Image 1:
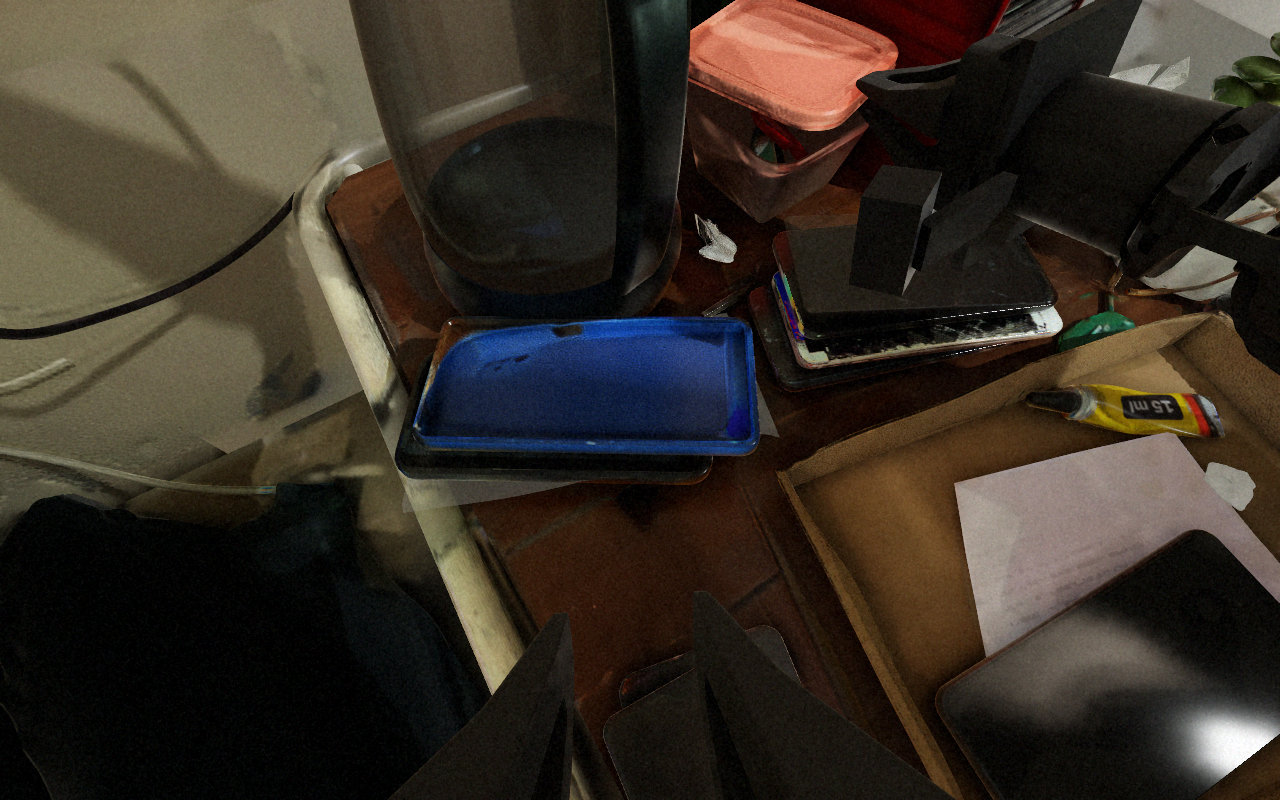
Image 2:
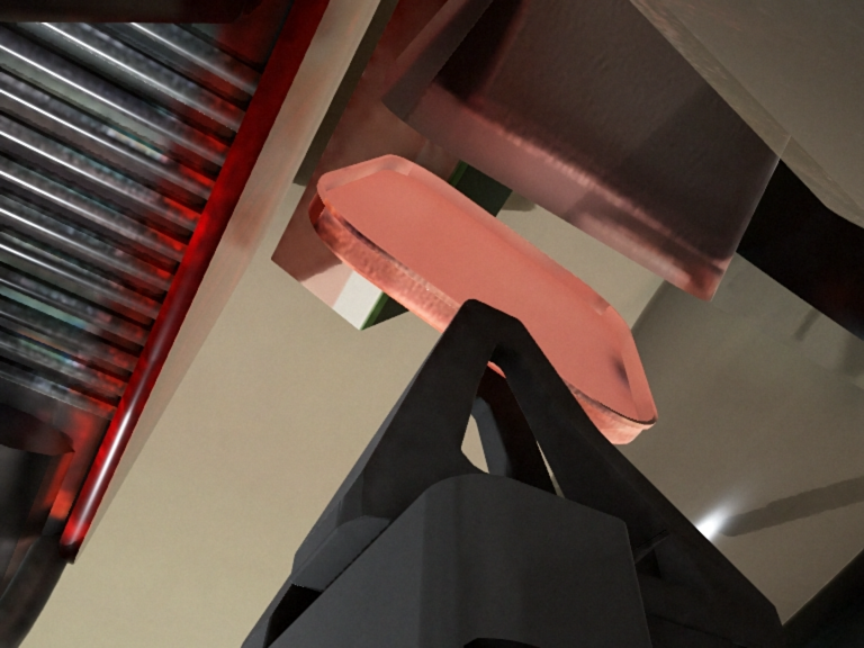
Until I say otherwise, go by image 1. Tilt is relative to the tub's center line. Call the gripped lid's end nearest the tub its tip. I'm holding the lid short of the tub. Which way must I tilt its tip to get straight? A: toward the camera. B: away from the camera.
B

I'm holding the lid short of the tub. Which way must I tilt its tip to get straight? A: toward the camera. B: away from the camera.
B

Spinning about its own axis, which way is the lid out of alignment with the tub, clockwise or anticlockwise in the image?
It's out anticlockwise.

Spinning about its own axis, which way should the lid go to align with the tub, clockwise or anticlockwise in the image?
It should go clockwise.

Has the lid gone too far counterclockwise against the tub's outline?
Yes

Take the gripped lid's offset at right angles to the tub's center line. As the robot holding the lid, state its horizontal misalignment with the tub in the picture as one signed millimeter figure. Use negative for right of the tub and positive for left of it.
+1.5 mm

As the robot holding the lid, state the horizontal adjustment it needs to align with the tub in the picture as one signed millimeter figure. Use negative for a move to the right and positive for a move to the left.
-1.5 mm

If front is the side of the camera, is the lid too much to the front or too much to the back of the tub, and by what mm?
Too much to the front, 8.1 mm.

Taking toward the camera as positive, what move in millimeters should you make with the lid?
-8.1 mm

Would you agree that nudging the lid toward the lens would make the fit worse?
Yes
